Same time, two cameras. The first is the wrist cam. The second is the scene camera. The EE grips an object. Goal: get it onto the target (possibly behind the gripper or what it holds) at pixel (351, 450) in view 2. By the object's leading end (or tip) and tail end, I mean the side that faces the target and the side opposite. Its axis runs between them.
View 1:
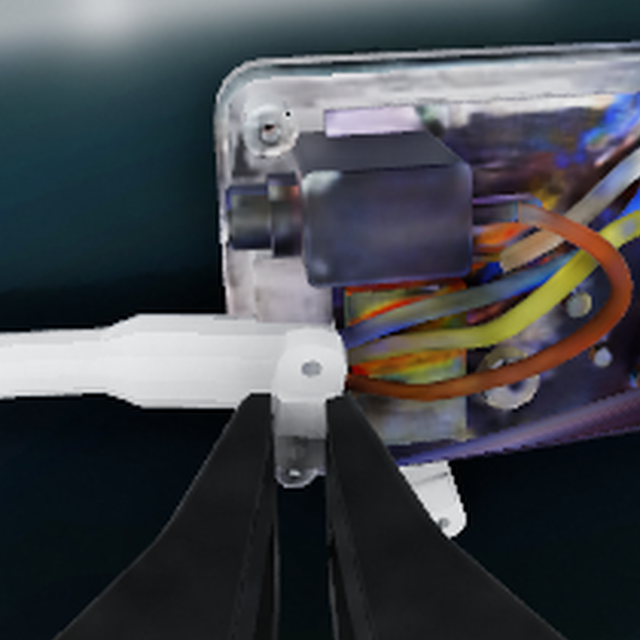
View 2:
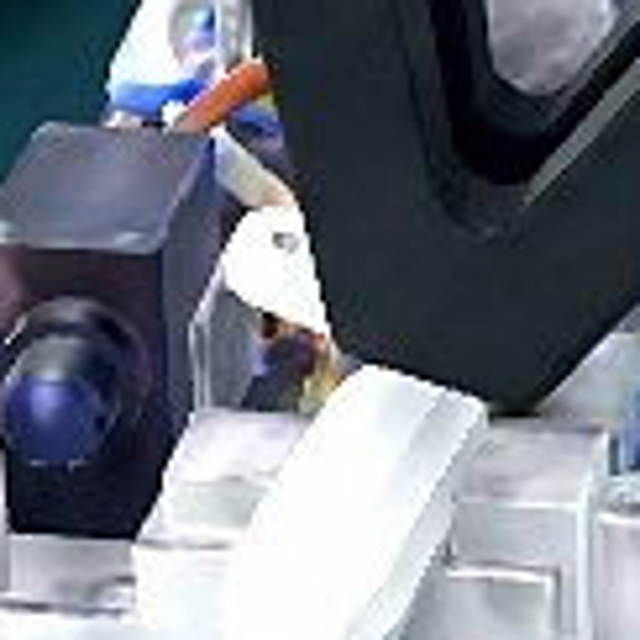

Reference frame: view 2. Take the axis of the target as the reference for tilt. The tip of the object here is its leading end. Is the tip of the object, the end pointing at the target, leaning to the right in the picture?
No
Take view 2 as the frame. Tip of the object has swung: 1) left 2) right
1
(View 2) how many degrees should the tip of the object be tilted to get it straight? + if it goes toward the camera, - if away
+8°
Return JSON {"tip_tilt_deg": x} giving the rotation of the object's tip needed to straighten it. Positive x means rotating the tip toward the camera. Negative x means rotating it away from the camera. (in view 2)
{"tip_tilt_deg": 8}
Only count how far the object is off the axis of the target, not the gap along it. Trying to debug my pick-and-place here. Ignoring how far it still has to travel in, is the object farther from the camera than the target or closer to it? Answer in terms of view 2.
Farther
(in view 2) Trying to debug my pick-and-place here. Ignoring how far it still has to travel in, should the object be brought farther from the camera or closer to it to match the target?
Closer
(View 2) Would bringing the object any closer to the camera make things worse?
No
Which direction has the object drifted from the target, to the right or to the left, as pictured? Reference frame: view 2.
It has drifted to the right.
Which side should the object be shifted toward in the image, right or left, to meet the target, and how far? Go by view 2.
Left, 2 mm
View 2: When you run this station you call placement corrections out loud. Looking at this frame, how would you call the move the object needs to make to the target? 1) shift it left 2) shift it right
1
